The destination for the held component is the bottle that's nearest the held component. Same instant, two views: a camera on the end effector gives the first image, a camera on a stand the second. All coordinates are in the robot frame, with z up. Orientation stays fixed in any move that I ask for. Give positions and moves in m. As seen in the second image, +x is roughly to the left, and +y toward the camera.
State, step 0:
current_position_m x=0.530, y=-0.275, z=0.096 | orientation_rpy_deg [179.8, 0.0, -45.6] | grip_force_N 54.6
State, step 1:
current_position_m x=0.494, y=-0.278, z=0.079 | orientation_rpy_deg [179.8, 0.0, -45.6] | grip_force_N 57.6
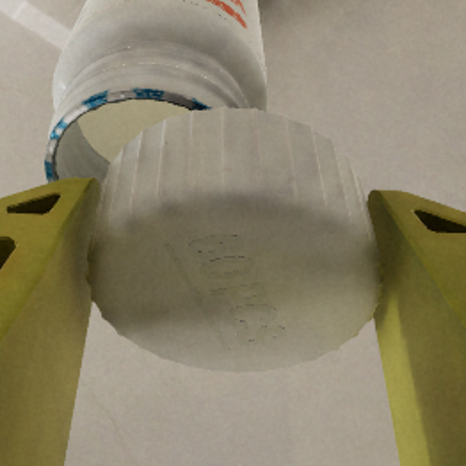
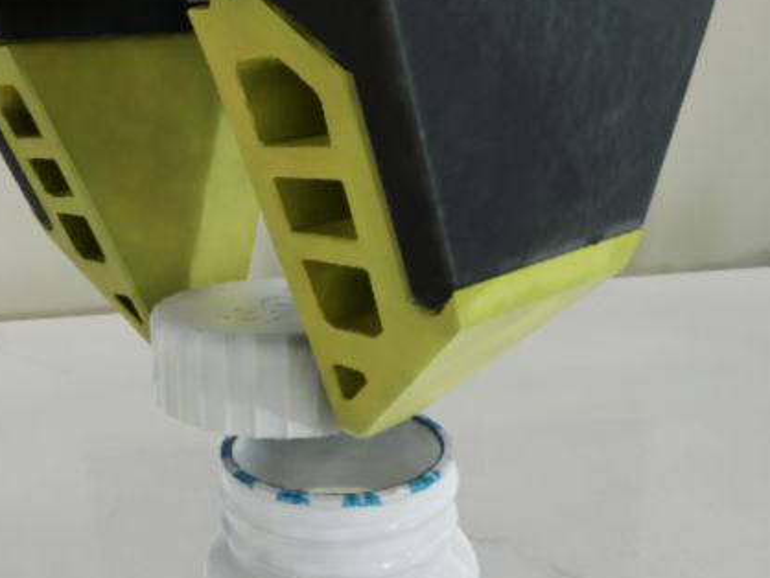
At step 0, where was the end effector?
x=0.530, y=-0.275, z=0.096

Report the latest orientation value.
[179.8, 0.0, -45.6]

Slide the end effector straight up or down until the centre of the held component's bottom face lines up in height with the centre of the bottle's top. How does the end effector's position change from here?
x=0.000, y=0.000, z=-0.004
